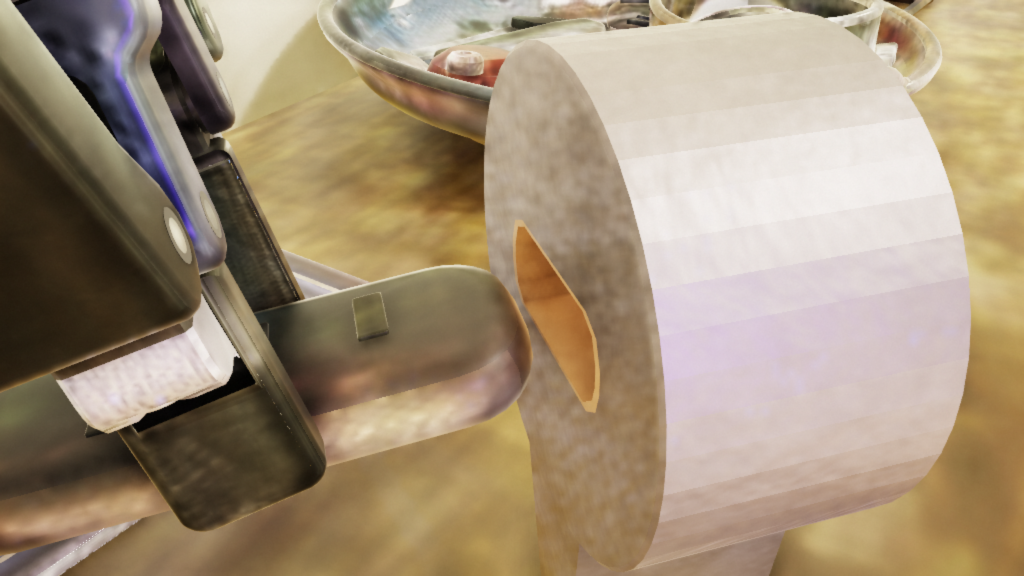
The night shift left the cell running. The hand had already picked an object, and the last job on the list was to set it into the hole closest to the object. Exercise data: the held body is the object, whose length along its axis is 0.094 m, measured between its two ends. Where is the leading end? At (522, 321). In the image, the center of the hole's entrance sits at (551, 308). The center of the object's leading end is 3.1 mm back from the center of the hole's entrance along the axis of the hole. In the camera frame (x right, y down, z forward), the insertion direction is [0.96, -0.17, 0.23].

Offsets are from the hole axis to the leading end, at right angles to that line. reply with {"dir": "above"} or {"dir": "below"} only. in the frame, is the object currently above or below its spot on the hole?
{"dir": "below"}
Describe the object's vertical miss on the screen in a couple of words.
Too far down
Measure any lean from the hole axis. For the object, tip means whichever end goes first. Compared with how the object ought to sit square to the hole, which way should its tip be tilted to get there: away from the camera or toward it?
Away from the camera
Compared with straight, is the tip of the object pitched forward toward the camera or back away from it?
The tip is pitched forward toward the camera.
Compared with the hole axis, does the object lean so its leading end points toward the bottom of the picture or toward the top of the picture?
up
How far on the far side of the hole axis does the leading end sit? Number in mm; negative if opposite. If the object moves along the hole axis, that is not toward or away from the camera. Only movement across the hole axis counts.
7.5
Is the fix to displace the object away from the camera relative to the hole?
No
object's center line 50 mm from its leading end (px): (224, 400)
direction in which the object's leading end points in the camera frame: [0.96, -0.25, 0.11]
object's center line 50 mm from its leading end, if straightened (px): (213, 377)
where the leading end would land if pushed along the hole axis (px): (540, 317)
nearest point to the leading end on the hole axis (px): (532, 311)
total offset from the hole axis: 7.7 mm
